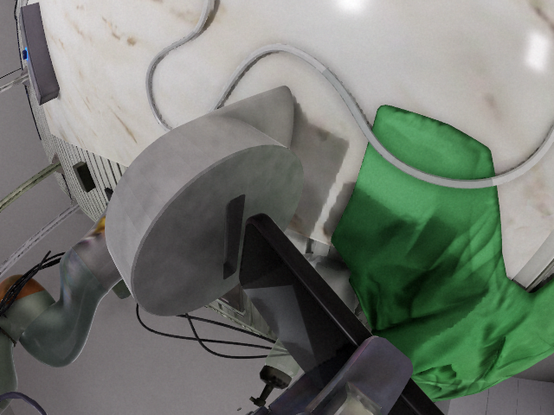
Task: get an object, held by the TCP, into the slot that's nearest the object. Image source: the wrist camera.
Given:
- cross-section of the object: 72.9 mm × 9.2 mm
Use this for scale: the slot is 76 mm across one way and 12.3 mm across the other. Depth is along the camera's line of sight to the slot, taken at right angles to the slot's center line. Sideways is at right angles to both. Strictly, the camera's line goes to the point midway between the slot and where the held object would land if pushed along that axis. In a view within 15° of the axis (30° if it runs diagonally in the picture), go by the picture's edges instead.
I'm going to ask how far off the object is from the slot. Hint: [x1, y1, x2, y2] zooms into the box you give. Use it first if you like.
[110, 95, 430, 415]
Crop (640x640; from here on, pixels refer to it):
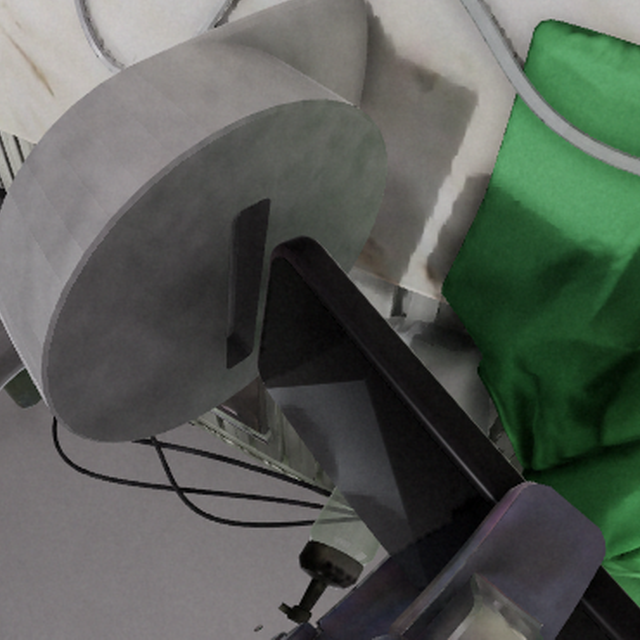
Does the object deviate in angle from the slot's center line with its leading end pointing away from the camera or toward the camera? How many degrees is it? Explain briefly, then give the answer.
If it were straight, the object would be seen about 68° from end-on
It's seen about 64° from end-on
Its back end leans 68 - 64 = 4° toward the camera, so its leading end points away from the camera
Final answer: Away, 4 degrees
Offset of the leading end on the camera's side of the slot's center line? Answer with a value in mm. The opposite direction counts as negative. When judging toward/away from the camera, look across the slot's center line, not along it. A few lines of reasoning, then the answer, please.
Leading end at (272, 309), slot at (244, 299)
Gap along the axis ≈ 7.6 mm
Pushed straight in, it lands at (255, 293)
Its miss has a component of 3.4 px away from the camera
Scale that way ≈ 1.44 px/mm
Offset = 3.4 / 1.44 = 2.4 mm
Final answer: -2.4
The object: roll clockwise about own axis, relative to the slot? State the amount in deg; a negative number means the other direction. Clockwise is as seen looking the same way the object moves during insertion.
-1
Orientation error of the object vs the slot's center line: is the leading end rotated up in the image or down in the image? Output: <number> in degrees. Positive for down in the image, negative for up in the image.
-9
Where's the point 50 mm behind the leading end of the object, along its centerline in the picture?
(377, 447)
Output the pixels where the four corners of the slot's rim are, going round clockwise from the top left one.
(232, 215), (271, 195), (252, 353), (226, 371)
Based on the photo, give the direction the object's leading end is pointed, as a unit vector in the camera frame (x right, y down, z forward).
[-0.58, -0.65, 0.49]
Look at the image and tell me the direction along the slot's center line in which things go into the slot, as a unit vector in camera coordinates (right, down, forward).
[-0.71, -0.58, 0.40]
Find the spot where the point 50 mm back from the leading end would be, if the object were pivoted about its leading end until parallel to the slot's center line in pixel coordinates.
(400, 427)
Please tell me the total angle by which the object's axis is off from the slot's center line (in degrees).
10 degrees
